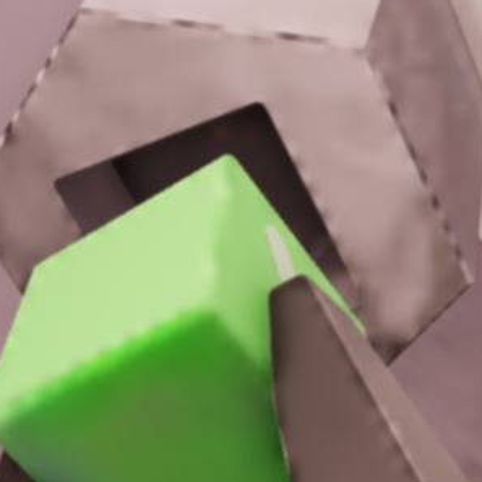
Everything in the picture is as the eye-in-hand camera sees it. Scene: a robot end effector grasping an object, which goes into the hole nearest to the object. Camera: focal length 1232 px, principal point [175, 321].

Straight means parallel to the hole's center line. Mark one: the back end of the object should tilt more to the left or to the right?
left
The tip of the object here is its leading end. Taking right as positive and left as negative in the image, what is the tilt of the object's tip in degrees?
-7°
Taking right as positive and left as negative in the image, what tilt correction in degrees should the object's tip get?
7°
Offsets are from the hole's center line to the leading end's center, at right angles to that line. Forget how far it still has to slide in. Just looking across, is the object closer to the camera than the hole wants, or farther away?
closer
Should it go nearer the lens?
No
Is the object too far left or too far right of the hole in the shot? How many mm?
Right, 2 mm
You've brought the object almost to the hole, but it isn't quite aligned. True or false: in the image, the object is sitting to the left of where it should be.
False
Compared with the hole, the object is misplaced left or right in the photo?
Right
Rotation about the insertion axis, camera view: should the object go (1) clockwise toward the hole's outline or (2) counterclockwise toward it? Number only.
1
